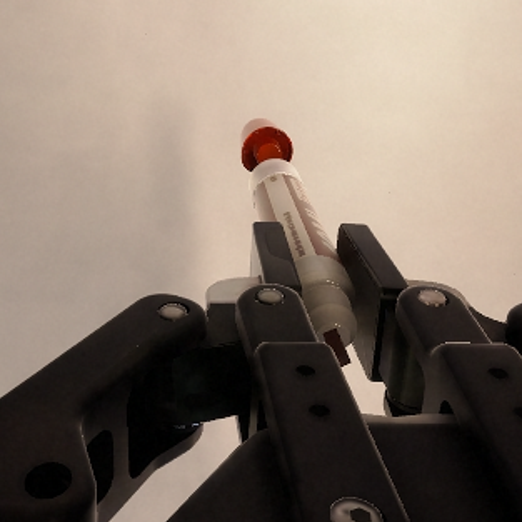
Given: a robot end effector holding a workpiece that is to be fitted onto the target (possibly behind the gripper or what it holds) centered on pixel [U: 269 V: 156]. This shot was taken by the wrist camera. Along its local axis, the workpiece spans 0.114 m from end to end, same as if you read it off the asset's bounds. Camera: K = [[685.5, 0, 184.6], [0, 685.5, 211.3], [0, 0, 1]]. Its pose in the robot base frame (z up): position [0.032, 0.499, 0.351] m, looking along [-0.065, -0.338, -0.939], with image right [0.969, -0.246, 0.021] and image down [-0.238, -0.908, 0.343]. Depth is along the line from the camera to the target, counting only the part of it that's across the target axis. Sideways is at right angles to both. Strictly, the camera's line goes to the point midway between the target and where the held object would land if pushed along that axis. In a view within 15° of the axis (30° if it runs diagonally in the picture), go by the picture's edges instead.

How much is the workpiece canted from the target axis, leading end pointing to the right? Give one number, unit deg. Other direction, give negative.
+1
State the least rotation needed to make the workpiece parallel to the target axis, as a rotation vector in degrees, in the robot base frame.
[0, 1, 0]
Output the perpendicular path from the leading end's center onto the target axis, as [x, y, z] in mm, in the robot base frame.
[0.6, 9.4, 0.0]
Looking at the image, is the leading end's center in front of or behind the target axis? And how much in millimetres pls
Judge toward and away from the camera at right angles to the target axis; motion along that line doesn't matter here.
Behind, 9.0 mm
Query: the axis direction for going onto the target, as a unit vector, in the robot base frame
[0.00, 0.00, -1.00]
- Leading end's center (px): (274, 182)
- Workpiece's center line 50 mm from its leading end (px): (295, 237)
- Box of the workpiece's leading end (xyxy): [248, 158, 299, 206]
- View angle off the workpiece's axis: 19°
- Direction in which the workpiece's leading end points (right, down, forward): [0.00, -0.35, 0.94]
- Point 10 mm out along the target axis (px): (273, 164)
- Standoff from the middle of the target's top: 1.4 mm
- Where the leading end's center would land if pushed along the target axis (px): (273, 181)
